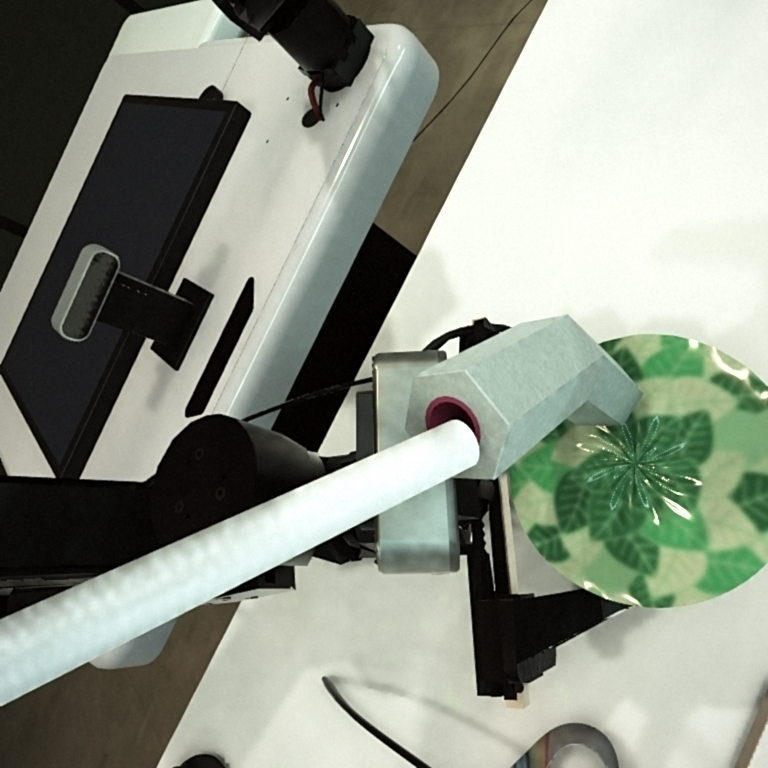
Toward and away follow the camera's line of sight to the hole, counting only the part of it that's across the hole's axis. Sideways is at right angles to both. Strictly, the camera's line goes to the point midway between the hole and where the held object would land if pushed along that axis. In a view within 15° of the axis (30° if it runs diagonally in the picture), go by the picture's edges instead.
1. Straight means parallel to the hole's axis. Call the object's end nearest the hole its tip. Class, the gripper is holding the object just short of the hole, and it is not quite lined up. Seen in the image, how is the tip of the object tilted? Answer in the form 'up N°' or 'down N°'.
down 8°
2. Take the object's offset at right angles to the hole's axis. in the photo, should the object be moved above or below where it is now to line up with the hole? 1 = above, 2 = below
1
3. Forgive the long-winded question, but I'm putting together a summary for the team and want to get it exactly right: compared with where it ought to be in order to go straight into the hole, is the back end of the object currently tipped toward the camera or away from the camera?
Away
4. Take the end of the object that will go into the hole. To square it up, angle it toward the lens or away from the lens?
Away from the lens
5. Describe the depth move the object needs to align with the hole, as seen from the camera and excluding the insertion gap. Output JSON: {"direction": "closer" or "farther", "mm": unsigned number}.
{"direction": "farther", "mm": 3}
